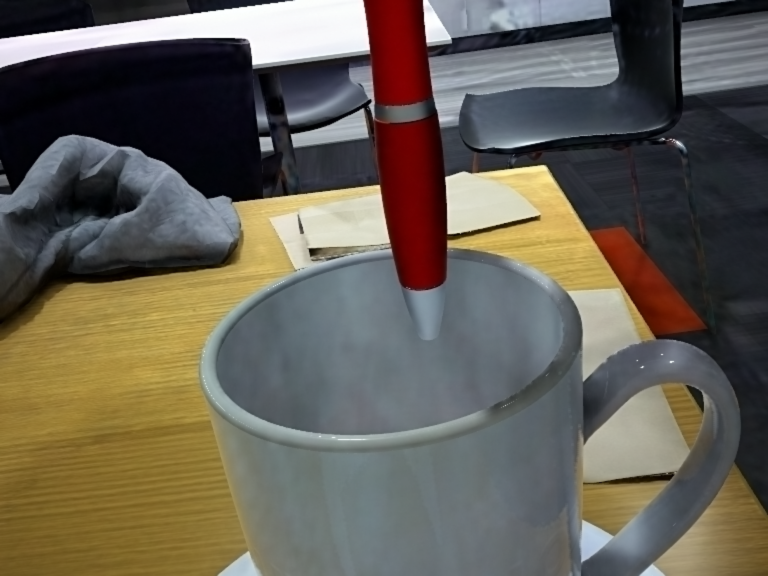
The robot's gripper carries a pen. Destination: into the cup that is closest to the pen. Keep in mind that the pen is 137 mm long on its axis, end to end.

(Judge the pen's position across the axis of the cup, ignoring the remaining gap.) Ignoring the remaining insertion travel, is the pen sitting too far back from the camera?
No.
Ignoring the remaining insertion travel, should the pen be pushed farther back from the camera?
Yes.
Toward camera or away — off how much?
10 mm toward the camera.
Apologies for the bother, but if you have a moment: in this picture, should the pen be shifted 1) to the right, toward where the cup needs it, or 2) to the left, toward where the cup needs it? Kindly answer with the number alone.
2
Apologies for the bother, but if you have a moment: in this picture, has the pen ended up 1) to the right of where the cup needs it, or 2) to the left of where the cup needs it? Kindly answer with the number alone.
1
